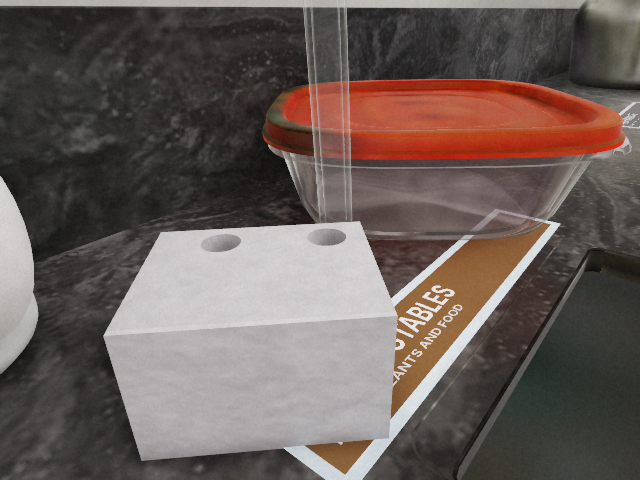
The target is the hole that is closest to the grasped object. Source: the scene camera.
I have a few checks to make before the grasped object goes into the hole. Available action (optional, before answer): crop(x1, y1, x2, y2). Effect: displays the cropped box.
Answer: crop(270, 90, 450, 270)
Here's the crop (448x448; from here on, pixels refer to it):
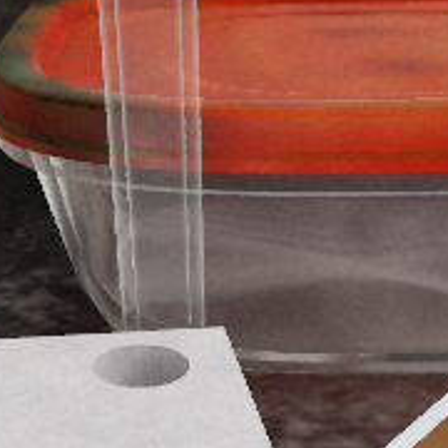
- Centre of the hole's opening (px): [141, 365]
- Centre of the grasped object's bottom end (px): [164, 320]
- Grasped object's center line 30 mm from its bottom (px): [151, 69]
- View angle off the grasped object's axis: 61°
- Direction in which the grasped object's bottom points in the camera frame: [0.06, 0.85, 0.53]
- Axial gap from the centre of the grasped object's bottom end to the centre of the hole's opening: 2.9 mm
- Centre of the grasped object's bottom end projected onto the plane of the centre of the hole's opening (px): [164, 342]
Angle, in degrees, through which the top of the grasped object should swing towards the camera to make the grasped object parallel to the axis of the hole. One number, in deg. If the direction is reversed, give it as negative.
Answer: -5
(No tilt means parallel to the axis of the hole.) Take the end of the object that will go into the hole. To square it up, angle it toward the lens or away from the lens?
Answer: Toward the lens
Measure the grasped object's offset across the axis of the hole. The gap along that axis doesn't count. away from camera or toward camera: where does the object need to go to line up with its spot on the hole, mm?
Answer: toward camera, 6.1 mm
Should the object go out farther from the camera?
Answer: No
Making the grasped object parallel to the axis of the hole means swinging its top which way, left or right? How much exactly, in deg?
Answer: Right, 2°
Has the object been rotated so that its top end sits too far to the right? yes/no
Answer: no
